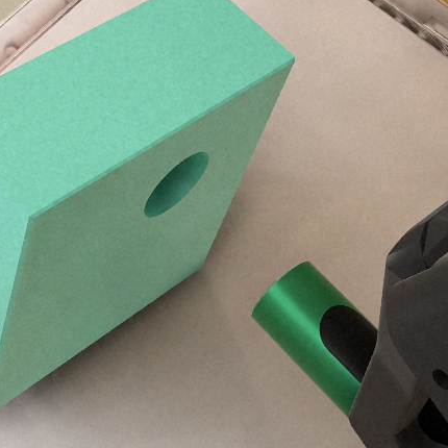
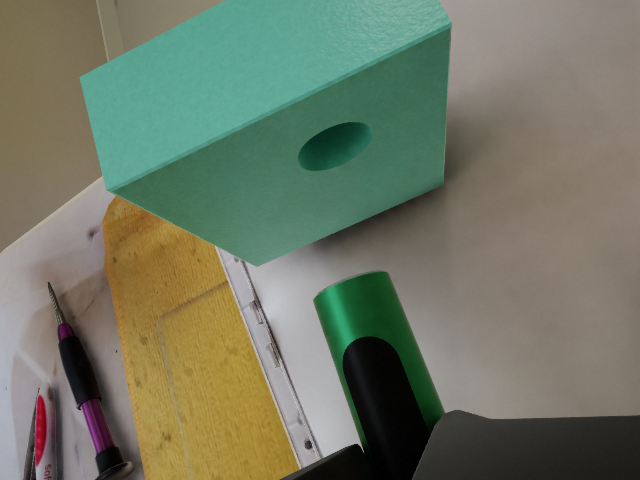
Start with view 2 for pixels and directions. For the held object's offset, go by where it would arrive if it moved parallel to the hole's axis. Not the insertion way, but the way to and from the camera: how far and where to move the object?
10 mm farther from the camera
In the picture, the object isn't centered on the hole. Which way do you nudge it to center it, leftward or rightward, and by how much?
Rightward, 9 mm
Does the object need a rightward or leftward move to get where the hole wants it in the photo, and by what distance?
Rightward, 9 mm
